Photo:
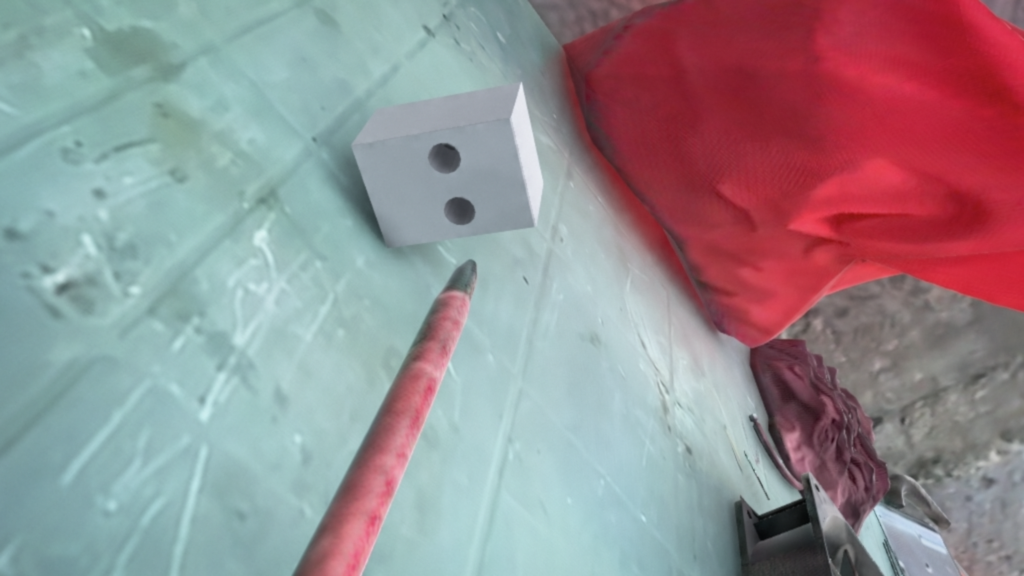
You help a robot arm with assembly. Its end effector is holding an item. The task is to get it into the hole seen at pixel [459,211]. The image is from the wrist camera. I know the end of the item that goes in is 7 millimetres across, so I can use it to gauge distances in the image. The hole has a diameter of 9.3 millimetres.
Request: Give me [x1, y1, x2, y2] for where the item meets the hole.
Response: [400, 180, 590, 370]
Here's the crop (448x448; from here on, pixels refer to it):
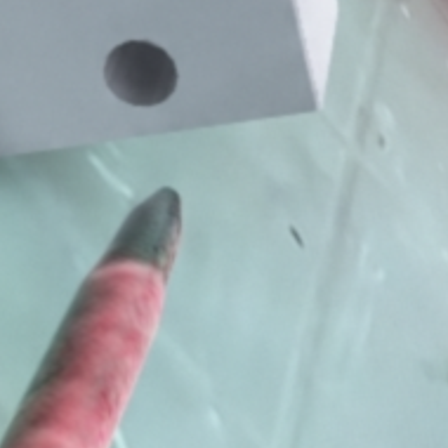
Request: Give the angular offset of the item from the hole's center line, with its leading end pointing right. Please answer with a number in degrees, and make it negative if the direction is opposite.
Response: +4
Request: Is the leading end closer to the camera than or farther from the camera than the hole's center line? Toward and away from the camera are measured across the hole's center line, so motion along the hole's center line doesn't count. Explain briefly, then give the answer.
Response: Leading end at [166, 199], hole at [140, 73]
Gap along the axis ≈ 32.2 mm
Pushed straight in, it lands at [206, 59]
Its miss has a component of 33.8 px closer to the camera
Scale that way ≈ 7.18 px/mm
Offset = 33.8 / 7.18 = 4.7 mm
Answer: Closer
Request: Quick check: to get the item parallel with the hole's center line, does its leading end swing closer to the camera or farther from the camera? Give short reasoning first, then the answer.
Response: Leading end at [166, 199]
30 mm back along its center line: [102, 338]
If it were straight, that would be at [118, 370]
The difference has a component of 24.0 px closer to the camera
At about 8.51 px/mm, that's 24.0 / 8.51 = 2.8 mm
Its tail end leans asin(2.8 / 30) = 5° that way, so its leading end points farther from the camera
Answer: Closer
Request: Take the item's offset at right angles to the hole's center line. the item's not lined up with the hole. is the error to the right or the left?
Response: to the right
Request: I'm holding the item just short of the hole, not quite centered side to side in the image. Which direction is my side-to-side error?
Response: Rightward.
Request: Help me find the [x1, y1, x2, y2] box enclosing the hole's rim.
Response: [102, 40, 178, 106]
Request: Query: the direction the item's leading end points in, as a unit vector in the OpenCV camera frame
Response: [0.15, -0.45, 0.88]
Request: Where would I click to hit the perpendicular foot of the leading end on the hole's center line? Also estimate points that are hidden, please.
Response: [92, 213]
